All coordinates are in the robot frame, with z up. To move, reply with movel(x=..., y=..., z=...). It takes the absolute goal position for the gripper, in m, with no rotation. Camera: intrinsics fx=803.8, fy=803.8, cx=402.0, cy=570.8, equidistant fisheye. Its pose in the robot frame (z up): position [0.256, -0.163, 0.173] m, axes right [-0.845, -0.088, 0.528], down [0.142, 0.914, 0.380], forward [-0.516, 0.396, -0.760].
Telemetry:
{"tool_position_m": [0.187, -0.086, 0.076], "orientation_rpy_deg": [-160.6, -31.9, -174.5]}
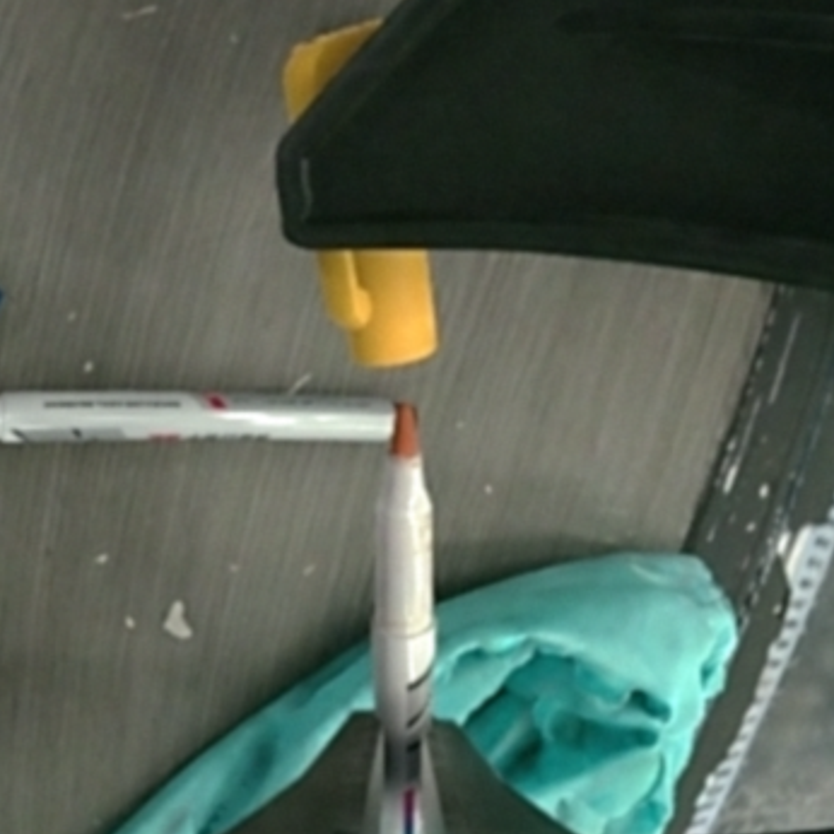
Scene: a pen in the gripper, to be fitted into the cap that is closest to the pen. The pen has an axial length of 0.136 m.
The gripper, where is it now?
[0.187, -0.086, 0.076]

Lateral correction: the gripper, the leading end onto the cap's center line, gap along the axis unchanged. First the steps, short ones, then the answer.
Now at [0.187, -0.086, 0.076]
Move by [0.002, 0.001, 0.004]
x: 0.187 + 0.002 = 0.189
y: -0.086 + 0.001 = -0.085
z: 0.076 + 0.004 = 0.080
=> movel(x=0.189, y=-0.085, z=0.080)
